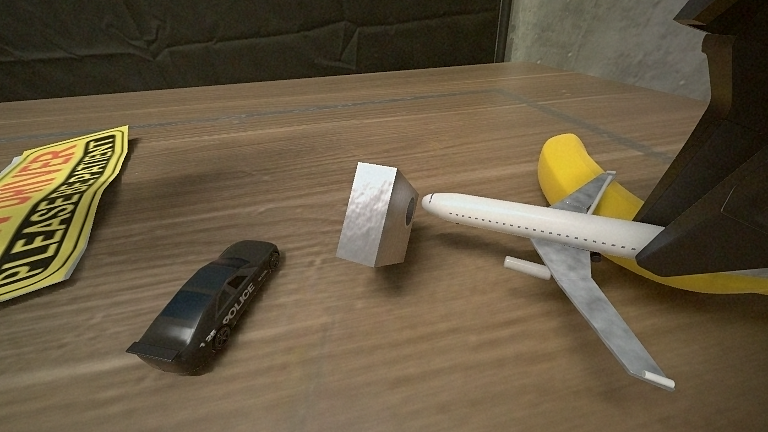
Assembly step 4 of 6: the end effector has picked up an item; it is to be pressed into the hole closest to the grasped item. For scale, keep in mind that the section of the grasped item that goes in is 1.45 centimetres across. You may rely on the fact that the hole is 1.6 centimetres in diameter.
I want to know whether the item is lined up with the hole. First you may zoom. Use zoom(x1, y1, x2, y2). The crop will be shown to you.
zoom(400, 150, 520, 270)
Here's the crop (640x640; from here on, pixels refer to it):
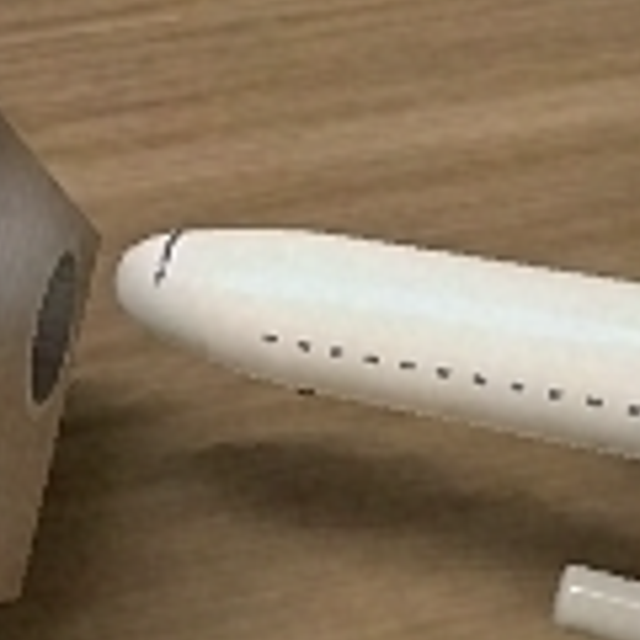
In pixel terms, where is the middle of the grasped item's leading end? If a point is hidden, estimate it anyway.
(113, 274)
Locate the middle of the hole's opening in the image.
(54, 328)
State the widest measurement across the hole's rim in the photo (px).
158 px
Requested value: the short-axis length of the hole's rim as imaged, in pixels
35 px
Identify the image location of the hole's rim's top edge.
(70, 250)
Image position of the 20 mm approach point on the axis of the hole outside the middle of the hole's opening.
(251, 368)
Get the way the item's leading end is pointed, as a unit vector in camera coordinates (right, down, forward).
[-0.89, -0.20, 0.40]
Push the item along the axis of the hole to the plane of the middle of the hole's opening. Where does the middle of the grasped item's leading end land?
(81, 268)
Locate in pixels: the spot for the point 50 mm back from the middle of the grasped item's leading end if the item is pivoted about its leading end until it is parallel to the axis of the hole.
(629, 371)
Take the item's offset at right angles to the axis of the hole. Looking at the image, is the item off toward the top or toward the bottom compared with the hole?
It's off toward the top of the image.
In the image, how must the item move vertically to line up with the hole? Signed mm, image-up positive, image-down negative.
-7 mm
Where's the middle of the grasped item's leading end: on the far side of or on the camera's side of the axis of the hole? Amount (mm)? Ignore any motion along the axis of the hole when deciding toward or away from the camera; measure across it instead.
Hard to tell from this view: somewhere between 1 mm to the far side and 11 mm to the far side. A closer look or another angle would help.
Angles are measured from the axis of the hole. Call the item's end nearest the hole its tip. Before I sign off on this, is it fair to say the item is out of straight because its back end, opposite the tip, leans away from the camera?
No
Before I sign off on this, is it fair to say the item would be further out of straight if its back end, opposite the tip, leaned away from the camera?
No
